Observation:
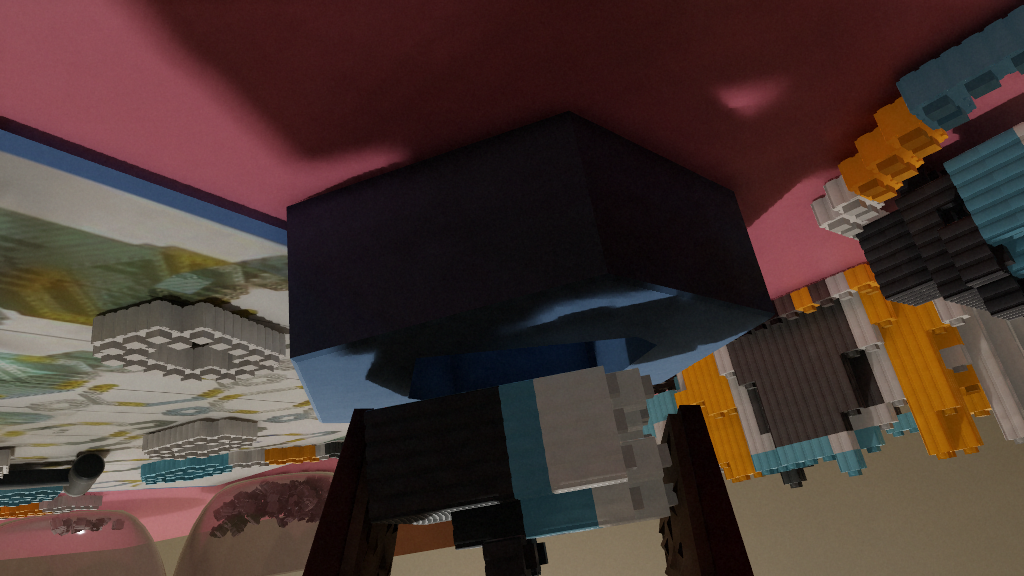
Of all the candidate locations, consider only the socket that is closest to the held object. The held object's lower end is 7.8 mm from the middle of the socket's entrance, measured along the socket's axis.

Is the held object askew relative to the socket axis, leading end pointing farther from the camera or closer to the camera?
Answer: farther
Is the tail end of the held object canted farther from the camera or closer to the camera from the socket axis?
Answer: closer
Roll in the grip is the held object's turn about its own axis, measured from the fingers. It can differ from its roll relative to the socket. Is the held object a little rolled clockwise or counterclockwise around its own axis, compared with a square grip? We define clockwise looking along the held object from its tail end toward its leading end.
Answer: counterclockwise
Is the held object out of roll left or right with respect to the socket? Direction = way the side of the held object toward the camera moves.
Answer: left
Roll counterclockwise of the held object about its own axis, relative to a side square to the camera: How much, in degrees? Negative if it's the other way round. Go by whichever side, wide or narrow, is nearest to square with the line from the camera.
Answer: 7
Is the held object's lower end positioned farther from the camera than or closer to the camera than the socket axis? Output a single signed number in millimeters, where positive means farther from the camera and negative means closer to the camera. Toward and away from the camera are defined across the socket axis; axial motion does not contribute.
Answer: -9.0
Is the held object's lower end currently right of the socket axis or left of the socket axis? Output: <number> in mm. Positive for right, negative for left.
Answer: -1.8
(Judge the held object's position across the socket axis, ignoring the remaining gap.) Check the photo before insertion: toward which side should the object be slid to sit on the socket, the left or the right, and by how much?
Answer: The right, 1.8 mm
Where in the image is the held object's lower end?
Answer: (522, 406)
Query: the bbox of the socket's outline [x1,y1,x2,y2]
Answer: [408, 337, 653, 403]
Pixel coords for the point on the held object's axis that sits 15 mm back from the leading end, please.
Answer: (535, 488)
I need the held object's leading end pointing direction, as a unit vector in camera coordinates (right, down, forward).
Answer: [-0.15, -0.91, 0.39]
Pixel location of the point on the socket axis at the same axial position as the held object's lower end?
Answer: (532, 412)
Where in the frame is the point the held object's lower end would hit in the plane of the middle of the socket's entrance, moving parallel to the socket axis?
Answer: (515, 366)
